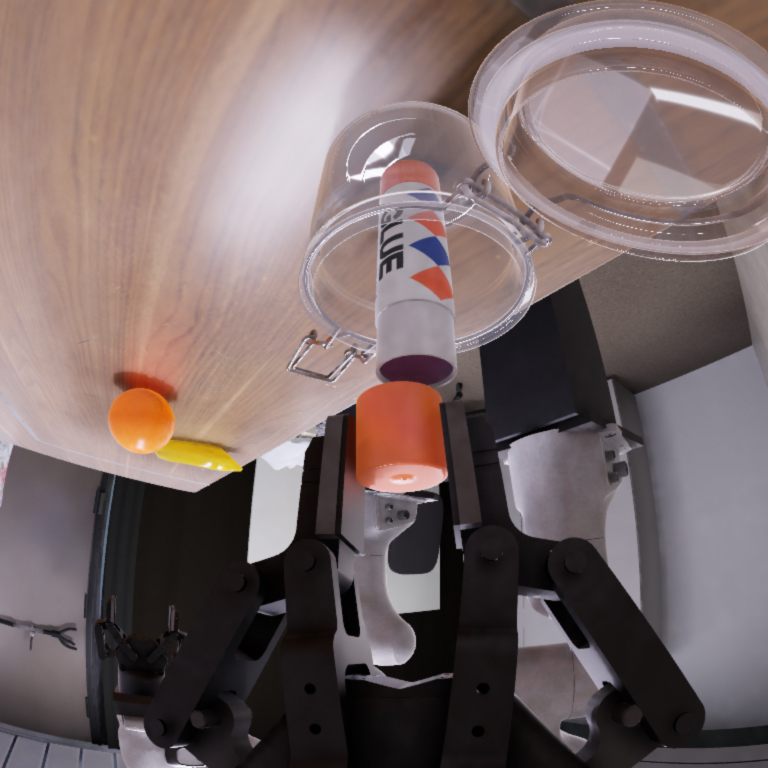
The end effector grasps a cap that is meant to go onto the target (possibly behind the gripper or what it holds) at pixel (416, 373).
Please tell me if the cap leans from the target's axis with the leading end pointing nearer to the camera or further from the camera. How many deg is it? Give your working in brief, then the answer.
If it were straight, the cap would be seen about 67° from end-on
It's seen about 60° from end-on
Its rear end leans 67 - 60 = 7° nearer to the camera, so its leading end points further from the camera
Answer: 7° further
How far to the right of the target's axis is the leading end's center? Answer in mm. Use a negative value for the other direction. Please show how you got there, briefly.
Leading end at (399, 404), target at (416, 373)
Gap along the axis ≈ 7.1 mm
Pushed straight on, it lands at (399, 384)
Its miss has a component of 17.4 px to the left
Scale that way ≈ 3.19 px/mm
Offset = 17.4 / 3.19 = 5.5 mm
Answer: -5.5
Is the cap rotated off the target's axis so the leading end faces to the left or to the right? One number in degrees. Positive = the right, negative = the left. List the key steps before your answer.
Leading end at (399, 404)
20 mm back along its center line: (402, 463)
If it were straight, that would be at (398, 466)
The difference has a component of 3.4 px to the right
At about 3.4 px/mm, that's 3.4 / 3.4 = 1.0 mm
Its rear end leans asin(1.0 / 20) = 3° that way, so its leading end points to the left
Answer: -3
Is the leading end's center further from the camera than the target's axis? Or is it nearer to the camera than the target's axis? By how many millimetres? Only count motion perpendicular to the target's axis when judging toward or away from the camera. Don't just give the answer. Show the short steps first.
Leading end at (399, 404), target at (416, 373)
Gap along the axis ≈ 7.1 mm
Pushed straight on, it lands at (399, 384)
Its miss has a component of 10.6 px further from the camera
Scale that way ≈ 1.41 px/mm
Offset = 10.6 / 1.41 = 7.5 mm
Answer: 7.5 mm further
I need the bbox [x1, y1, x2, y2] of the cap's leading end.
[356, 380, 442, 424]
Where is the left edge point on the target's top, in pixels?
(375, 374)
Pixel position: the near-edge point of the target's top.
(417, 353)
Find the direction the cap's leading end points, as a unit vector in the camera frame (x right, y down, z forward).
[-0.03, -0.83, 0.55]
